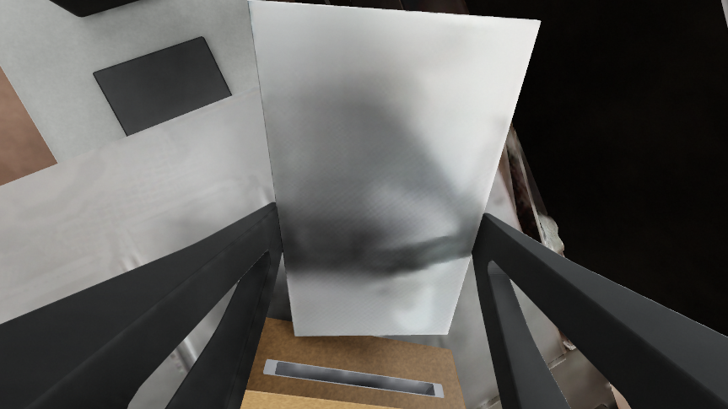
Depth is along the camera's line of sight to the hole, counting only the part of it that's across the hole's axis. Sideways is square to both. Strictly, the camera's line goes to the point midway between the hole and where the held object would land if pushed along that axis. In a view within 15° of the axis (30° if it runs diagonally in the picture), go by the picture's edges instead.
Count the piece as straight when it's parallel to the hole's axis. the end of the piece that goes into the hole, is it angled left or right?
right
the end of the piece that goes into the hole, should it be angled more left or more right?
left
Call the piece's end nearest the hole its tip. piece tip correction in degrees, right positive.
-14.0
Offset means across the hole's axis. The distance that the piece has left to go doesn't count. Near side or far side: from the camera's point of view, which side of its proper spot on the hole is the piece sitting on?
Far side
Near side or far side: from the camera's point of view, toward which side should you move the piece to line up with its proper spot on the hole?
Near side
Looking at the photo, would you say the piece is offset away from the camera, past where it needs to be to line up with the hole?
Yes
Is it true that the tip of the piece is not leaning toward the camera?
Yes
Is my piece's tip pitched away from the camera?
Yes.
